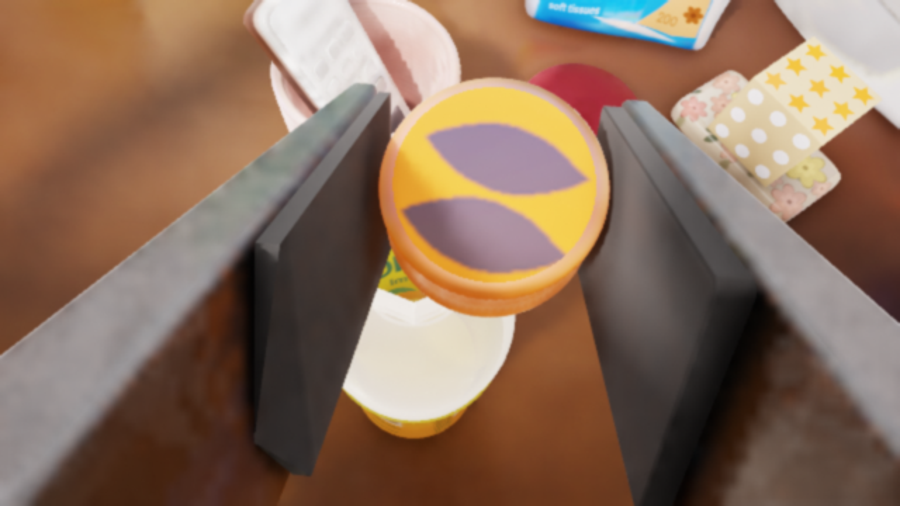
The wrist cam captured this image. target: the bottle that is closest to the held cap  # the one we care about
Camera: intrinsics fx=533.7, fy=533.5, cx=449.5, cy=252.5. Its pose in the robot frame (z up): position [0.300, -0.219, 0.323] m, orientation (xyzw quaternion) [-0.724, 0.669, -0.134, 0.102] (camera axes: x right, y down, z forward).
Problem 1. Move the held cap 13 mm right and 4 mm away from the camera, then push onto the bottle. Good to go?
No. That move goes the wrong way. Swing the held cap's back end 4° right and 10° away from the camera, pivoting on its leading end. Move the held cap 13 mm left and 4 mm away from the camera. Then slide it straight on.

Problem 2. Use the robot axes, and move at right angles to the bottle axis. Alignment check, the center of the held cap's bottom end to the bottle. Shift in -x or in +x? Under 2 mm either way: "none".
+x

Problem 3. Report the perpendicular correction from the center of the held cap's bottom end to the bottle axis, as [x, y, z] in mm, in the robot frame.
[4.8, 13.2, 0.0]

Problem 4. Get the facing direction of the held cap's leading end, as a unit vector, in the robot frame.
[0.17, -0.08, -0.98]

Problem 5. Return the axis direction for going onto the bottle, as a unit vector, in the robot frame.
[0.00, 0.00, -1.00]

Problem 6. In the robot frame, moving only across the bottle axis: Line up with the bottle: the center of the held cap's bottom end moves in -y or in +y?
+y
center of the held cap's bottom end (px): (488, 217)
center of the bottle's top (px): (414, 248)
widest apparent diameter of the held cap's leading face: 200 px
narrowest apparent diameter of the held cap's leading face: 193 px
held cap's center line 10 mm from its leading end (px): (490, 201)
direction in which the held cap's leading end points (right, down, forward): [0.03, 0.17, 0.98]
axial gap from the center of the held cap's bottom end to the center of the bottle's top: 32 mm
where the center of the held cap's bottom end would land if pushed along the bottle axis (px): (470, 273)
